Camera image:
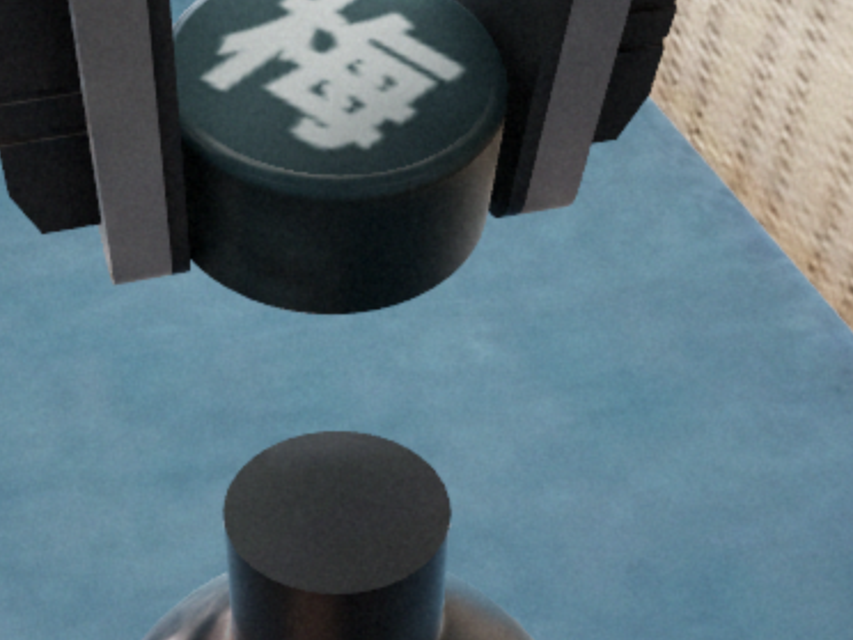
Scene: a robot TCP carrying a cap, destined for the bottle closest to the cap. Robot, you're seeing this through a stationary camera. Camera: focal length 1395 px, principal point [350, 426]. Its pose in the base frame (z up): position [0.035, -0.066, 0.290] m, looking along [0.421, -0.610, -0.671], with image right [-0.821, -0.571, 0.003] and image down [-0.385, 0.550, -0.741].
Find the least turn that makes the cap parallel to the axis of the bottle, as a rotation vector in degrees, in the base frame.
[8, 9, 0]
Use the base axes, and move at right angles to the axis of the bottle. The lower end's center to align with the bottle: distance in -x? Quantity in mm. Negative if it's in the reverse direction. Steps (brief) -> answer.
Move right ≈ 0.9 mm, along [-0.81, -0.58, 0.00]
Move away from the camera ≈ -6.0 mm, along [0.58, -0.81, 0.00]
x: 0.9 × -0.81 + -6.0 × 0.58 = -4.2 mm
=> 4.2
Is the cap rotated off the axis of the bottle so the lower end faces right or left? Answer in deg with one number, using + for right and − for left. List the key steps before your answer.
Lower end at [326, 193]
10 mm back along its center line: [330, 109]
If it were straight, that would be at [325, 96]
The difference has a component of 4.9 px right
At about 11.54 px/mm, that's 4.9 / 11.54 = 0.4 mm
Its rear end leans asin(0.4 / 10) = 2° that way, so its lower end points left
=> -2
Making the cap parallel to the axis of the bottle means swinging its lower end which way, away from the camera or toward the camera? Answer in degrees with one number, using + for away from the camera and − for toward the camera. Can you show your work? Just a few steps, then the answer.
If it were straight, the cap would be seen about 57° from end-on
It's seen about 46° from end-on
Its rear end leans 57 - 46 = 11° toward the camera, so its lower end points away from the camera
=> -11
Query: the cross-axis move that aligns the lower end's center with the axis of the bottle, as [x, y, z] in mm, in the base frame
[-4.2, 4.3, 0.0]
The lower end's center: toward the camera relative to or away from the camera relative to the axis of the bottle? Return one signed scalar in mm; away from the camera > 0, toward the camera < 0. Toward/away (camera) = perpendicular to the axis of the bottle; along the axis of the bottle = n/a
6.0
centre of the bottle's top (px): [337, 507]
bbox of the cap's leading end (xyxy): [164, 87, 487, 315]
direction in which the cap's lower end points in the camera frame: [-0.05, 0.59, 0.80]
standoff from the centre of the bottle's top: 35.0 mm
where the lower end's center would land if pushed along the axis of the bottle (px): [329, 468]
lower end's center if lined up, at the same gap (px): [336, 230]
